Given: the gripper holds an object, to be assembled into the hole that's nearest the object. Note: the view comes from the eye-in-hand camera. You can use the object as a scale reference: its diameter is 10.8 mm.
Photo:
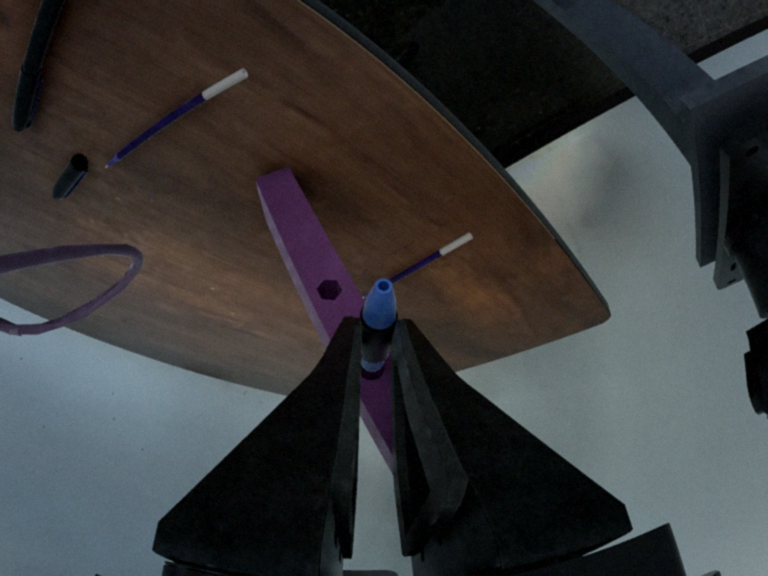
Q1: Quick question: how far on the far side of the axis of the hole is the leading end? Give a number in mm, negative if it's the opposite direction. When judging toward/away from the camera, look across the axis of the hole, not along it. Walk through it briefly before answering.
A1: Leading end at [372, 361], hole at [370, 366]
Gap along the axis ≈ 12.9 mm
Pushed straight in, it lands at [370, 371]
Its miss has a component of 4.7 px towards the camera
Scale that way ≈ 2.34 px/mm
Offset = 4.7 / 2.34 = 2.0 mm
Final answer: -2.0
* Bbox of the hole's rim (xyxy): [356, 352, 385, 380]
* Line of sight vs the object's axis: 19 degrees
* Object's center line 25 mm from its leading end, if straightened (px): [375, 335]
